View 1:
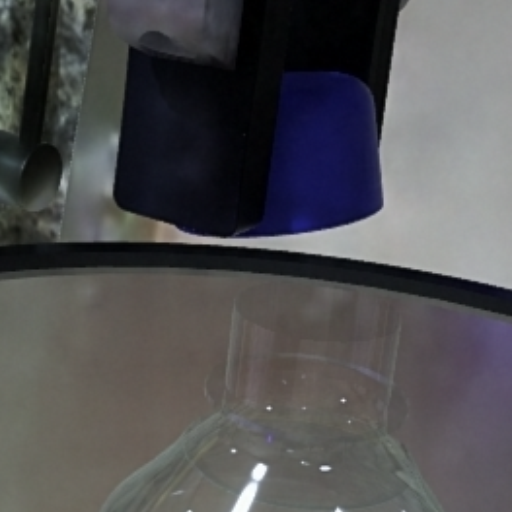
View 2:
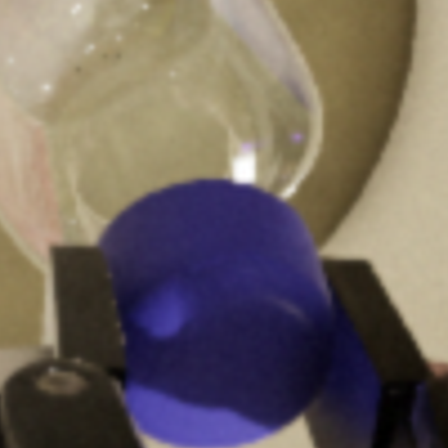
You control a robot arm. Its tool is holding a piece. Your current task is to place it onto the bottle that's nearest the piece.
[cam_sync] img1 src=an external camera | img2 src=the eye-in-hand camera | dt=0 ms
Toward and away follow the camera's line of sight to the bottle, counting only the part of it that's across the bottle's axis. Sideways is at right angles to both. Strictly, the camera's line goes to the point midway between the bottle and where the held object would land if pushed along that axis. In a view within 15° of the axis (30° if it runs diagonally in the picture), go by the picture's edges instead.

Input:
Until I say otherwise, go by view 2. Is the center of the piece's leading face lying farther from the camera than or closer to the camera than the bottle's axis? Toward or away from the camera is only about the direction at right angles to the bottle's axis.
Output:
Farther

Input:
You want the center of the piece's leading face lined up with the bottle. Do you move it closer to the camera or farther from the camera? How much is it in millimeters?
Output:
Closer, 7.5 mm

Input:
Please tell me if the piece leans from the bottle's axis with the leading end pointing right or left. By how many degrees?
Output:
Right, 6°

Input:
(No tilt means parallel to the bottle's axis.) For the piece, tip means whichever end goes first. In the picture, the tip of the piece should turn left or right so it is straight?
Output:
left

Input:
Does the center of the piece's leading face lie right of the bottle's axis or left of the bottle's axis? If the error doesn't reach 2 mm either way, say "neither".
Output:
neither

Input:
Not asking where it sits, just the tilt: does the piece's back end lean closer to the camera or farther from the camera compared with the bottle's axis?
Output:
Farther

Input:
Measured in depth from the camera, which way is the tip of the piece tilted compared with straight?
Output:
Toward the camera
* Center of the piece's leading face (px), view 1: [278, 215]
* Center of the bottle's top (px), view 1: [317, 310]
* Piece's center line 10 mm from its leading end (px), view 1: [272, 150]
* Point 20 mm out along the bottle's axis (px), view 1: [333, 185]
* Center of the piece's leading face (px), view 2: [202, 277]
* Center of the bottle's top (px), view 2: [165, 193]
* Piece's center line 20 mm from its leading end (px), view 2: [222, 374]
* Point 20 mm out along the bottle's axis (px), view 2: [187, 245]
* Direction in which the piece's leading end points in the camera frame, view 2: [0.00, -0.56, 0.83]
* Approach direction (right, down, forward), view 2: [-0.02, -0.35, 0.94]
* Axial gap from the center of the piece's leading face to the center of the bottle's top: 14.4 mm
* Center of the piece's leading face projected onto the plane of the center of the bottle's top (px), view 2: [185, 238]
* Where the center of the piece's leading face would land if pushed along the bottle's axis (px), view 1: [267, 304]
